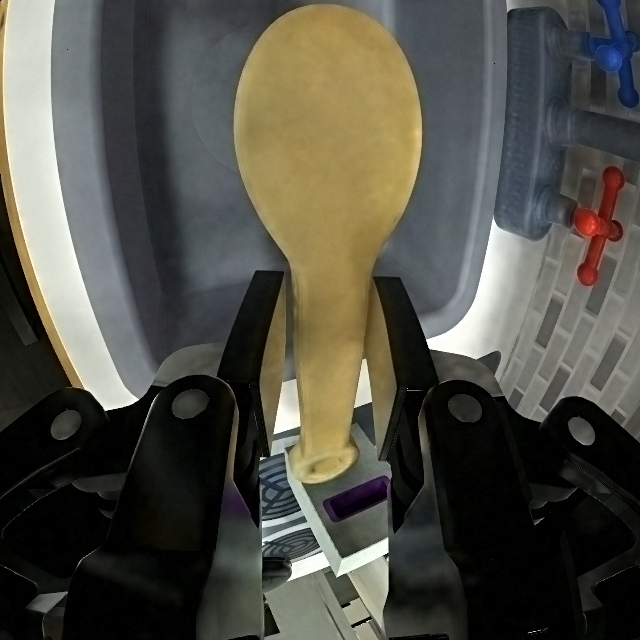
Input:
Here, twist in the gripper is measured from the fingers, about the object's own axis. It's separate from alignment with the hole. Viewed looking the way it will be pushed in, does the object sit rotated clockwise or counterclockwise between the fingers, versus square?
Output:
counterclockwise
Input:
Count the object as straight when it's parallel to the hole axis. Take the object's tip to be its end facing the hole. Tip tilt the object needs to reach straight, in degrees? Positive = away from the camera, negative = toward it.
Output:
-2°
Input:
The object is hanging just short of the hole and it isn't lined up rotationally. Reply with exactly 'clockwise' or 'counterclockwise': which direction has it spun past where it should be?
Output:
clockwise
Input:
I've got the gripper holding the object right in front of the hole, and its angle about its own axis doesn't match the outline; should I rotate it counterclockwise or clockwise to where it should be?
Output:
Rotate it 7° counterclockwise.
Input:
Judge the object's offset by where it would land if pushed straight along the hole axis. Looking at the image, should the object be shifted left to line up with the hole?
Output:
No
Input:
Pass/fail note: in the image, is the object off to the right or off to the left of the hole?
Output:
Off to the left
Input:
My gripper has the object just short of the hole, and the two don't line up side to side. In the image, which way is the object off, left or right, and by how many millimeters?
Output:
Left, 19.5 mm
